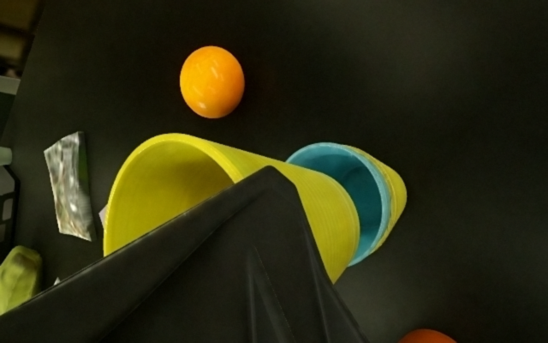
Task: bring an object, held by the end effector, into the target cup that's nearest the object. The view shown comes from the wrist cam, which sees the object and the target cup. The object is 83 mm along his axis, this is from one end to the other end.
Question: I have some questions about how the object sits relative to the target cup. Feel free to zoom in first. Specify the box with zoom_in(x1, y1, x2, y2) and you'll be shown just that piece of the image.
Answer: zoom_in(210, 80, 470, 340)
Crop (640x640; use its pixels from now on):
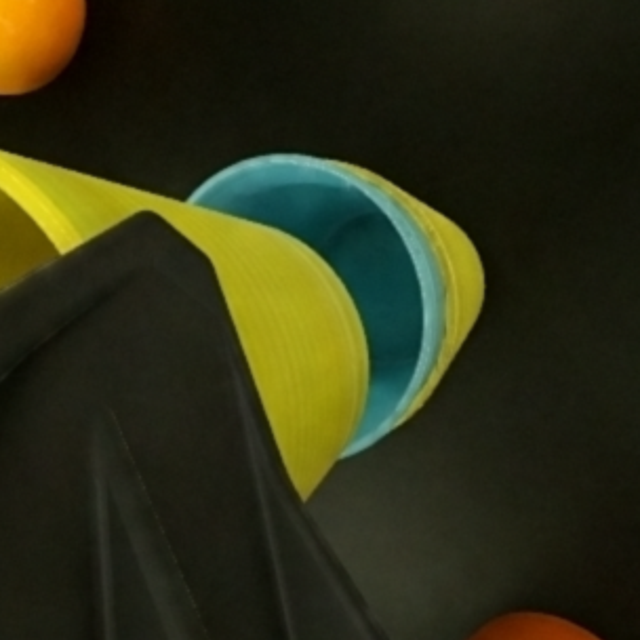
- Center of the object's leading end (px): (242, 354)
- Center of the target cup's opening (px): (276, 308)
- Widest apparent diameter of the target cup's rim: 295 px
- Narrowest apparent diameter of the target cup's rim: 259 px
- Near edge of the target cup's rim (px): (417, 271)
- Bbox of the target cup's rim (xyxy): [159, 165, 422, 455]
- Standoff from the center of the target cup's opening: 35.1 mm
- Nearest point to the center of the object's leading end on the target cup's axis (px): (201, 324)
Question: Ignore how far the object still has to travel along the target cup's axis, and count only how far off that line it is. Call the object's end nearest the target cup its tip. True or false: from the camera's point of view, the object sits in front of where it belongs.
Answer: True
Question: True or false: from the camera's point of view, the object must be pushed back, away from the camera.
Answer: True
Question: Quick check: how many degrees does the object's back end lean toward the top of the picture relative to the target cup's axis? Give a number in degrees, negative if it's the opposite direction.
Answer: 0
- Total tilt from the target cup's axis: 0 degrees
